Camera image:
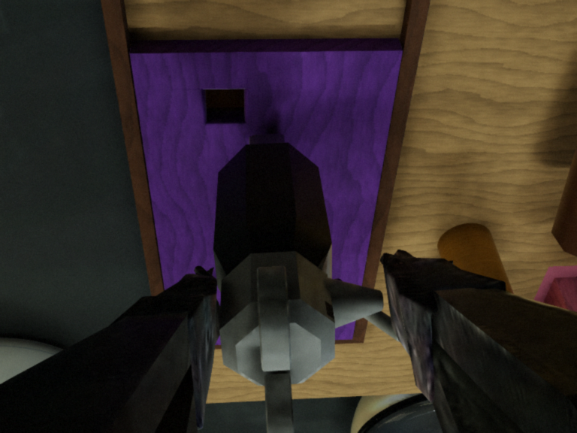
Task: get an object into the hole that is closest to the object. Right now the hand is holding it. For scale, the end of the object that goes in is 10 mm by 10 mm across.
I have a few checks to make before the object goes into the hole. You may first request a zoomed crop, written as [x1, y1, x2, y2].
[170, 10, 420, 260]
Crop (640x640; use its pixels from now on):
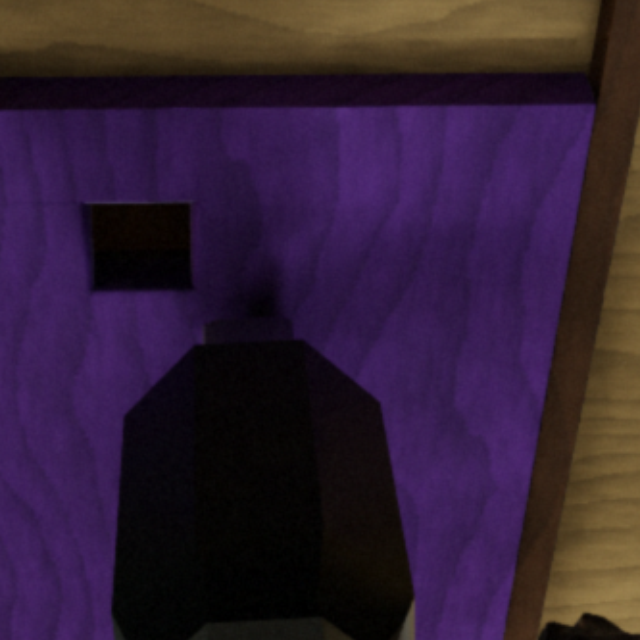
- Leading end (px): (248, 344)
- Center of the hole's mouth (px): (140, 249)
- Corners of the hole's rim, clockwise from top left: (85, 206), (193, 204), (194, 290), (90, 292)
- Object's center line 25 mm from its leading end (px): (254, 457)
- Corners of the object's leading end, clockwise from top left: (210, 314), (282, 311), (285, 374), (215, 378)
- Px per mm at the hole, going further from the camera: 7.3
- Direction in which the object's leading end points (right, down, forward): [-0.05, -0.55, 0.83]
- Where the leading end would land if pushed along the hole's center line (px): (247, 326)
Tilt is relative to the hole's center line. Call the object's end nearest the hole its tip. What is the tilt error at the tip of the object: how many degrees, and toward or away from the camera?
12.2° away from the camera
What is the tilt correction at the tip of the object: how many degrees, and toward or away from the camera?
12.2° toward the camera
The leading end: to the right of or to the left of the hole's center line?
Right
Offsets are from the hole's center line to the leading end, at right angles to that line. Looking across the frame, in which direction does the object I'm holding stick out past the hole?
To the right.
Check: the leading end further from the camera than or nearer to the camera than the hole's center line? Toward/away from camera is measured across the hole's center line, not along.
Further
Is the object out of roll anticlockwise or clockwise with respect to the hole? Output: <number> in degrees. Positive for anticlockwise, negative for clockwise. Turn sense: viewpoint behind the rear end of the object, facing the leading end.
+3.2
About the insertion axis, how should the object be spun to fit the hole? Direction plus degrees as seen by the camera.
CW 3.2°
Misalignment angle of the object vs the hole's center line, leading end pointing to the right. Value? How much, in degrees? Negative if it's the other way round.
+1.2
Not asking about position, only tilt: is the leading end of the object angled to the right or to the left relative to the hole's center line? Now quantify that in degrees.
1.2° right
